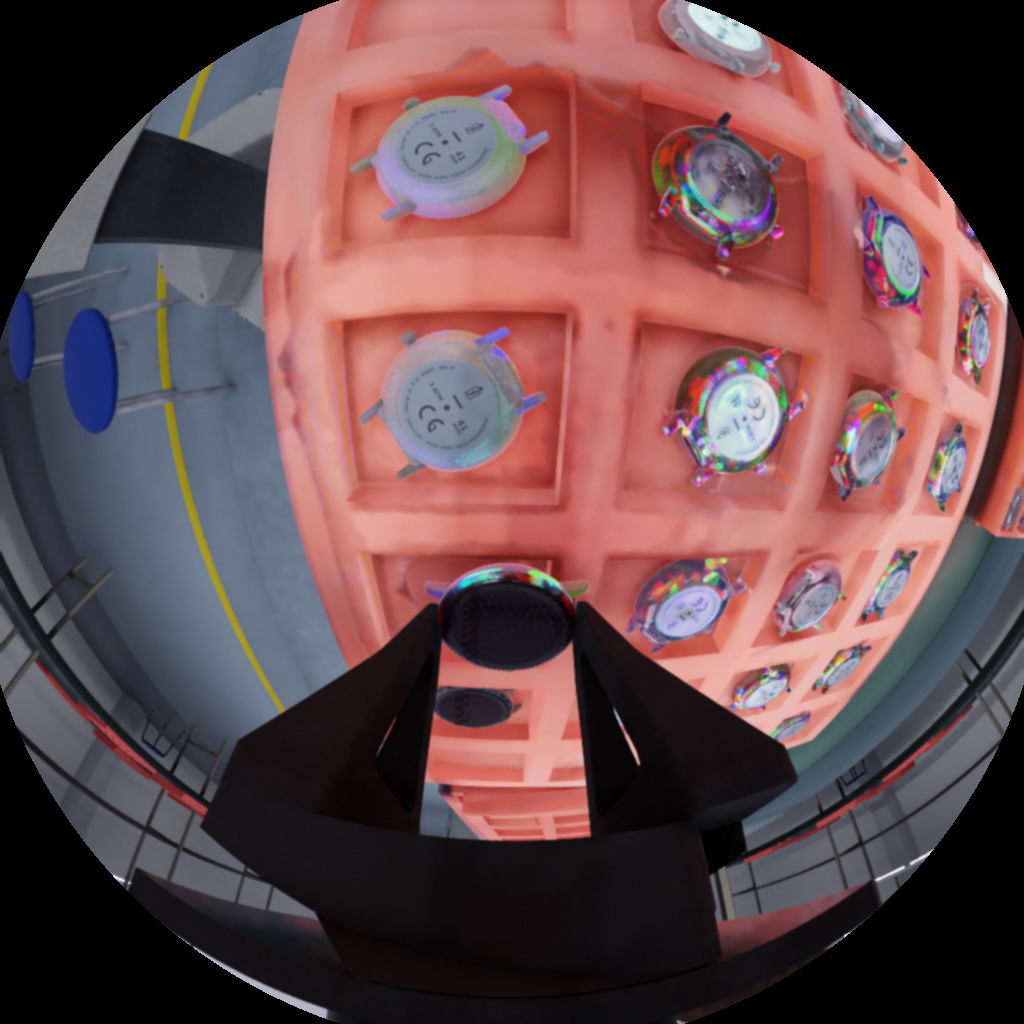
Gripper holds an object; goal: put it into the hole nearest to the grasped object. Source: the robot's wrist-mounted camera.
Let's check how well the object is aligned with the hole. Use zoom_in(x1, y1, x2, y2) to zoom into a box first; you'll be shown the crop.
zoom_in(200, 370, 720, 890)
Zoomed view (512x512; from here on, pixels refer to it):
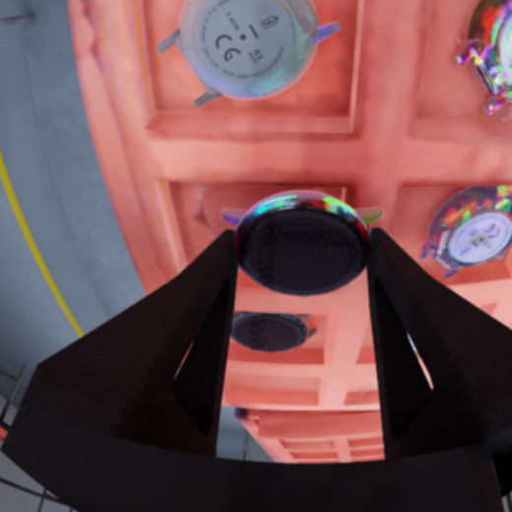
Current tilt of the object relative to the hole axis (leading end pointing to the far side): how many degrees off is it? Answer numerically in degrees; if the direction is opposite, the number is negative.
1
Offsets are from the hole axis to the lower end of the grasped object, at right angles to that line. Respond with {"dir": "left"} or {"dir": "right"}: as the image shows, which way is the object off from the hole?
{"dir": "right"}
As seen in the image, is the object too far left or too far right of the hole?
Too far right
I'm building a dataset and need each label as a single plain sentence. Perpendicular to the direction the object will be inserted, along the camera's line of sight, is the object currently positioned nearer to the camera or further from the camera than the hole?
It is positioned nearer to the camera.
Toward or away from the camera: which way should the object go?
Away from the camera
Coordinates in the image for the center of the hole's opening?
[250, 243]
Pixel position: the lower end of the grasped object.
[302, 233]
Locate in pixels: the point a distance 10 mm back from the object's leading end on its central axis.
[301, 255]
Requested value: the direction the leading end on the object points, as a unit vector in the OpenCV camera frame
[0.02, -0.46, 0.89]
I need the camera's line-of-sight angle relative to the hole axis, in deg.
46 degrees
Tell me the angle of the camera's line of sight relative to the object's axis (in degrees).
42 degrees
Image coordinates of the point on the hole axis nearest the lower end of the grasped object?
[246, 264]
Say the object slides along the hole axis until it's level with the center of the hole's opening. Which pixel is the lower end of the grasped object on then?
[303, 212]
